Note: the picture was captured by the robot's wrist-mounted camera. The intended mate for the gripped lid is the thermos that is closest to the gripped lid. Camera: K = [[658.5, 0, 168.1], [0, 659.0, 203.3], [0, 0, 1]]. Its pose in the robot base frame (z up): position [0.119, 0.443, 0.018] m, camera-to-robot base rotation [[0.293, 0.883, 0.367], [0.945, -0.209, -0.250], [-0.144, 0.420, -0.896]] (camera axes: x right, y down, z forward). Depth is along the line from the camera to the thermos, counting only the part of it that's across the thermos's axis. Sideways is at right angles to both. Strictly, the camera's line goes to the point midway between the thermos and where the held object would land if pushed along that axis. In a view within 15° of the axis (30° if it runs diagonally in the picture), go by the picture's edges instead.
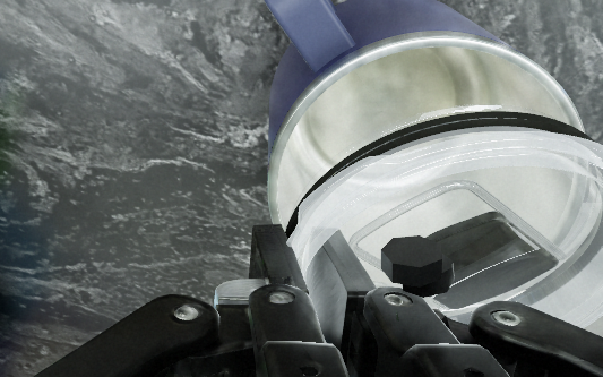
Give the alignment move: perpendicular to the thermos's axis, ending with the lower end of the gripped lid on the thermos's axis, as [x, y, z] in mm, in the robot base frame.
[-0.5, 0.3, 0.0]
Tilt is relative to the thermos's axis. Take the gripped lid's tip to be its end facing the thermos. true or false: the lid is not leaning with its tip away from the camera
true
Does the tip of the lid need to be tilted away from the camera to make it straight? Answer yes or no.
yes
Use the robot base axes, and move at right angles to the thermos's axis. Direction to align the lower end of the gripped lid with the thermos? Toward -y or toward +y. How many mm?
0 mm
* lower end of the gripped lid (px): (434, 220)
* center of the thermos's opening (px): (421, 190)
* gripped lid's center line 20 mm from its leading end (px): (457, 278)
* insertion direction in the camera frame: [0.14, -0.42, 0.90]
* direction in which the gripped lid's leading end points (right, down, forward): [0.00, -0.71, 0.71]
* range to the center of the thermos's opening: 20.7 cm
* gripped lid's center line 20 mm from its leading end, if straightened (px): (452, 256)
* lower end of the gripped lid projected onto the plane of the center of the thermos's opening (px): (420, 192)
